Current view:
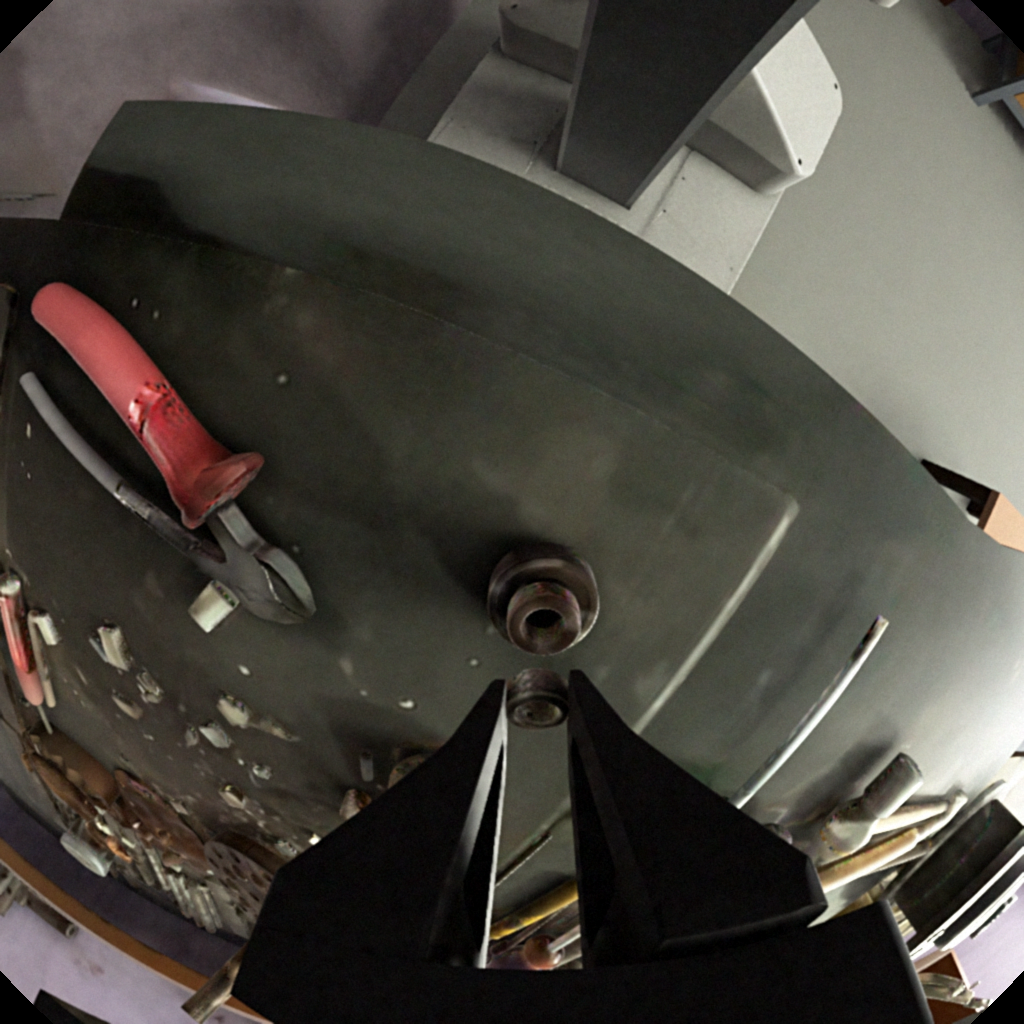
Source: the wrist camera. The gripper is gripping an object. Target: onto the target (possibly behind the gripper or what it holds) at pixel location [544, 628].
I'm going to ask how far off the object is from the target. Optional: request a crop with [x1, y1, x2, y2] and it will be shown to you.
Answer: [440, 550, 630, 740]
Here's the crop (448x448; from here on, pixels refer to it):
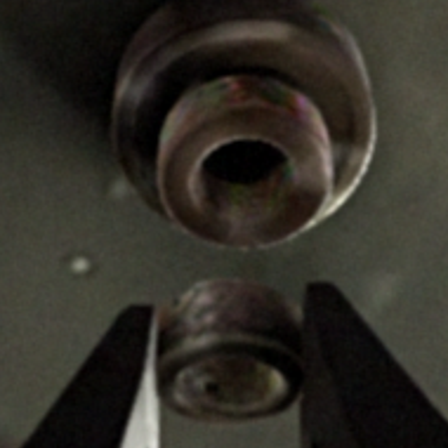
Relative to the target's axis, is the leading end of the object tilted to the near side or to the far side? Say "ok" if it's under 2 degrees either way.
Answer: Near side
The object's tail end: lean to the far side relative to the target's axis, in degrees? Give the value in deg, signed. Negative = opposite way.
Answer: 11
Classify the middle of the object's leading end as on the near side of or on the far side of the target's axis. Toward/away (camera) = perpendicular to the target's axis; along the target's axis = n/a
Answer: Far side
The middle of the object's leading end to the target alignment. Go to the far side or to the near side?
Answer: Near side
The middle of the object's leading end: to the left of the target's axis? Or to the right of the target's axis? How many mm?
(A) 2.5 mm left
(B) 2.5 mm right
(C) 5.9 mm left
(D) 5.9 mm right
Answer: A
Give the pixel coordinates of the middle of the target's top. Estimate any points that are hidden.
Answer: (246, 184)
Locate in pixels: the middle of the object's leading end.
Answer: (229, 320)
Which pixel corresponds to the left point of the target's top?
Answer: (157, 188)
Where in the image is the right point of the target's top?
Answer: (334, 179)
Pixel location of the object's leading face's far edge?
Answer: (231, 363)
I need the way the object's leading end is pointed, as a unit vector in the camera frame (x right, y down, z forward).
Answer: [0.04, -0.53, 0.85]
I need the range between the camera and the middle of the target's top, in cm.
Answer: 12.1 cm
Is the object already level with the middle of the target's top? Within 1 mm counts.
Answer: No
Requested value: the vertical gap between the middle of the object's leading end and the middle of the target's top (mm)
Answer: 9.4 mm
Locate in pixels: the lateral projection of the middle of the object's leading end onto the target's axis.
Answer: (249, 236)
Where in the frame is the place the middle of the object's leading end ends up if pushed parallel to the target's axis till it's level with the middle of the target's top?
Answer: (227, 266)
